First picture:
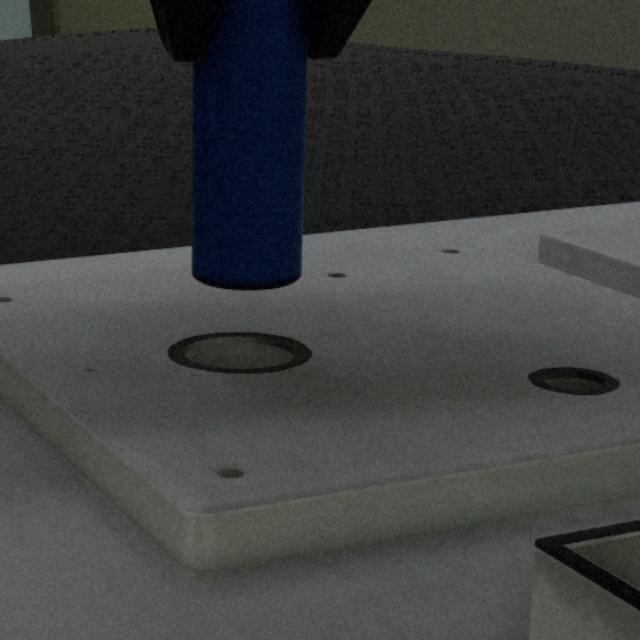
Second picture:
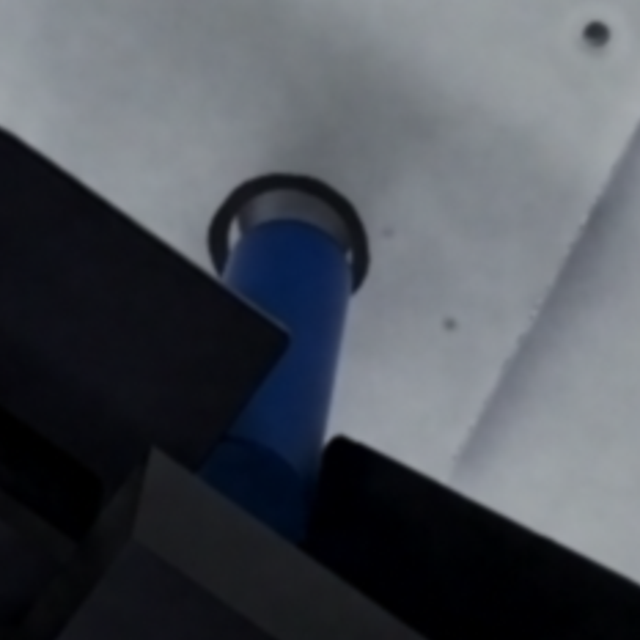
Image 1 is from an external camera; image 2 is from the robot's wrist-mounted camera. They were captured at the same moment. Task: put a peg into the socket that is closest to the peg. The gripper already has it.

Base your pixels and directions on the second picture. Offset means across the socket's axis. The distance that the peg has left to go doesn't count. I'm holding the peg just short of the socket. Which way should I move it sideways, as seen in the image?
Left.
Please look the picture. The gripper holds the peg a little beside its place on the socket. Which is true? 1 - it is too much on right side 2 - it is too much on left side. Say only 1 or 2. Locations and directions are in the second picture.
1
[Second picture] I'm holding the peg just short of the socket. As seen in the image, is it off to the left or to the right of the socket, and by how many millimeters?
To the right, 1 mm
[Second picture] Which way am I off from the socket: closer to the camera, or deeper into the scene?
Closer to the camera.
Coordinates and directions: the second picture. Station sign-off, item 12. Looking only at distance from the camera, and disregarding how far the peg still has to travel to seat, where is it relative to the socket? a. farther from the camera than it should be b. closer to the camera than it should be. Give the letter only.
b
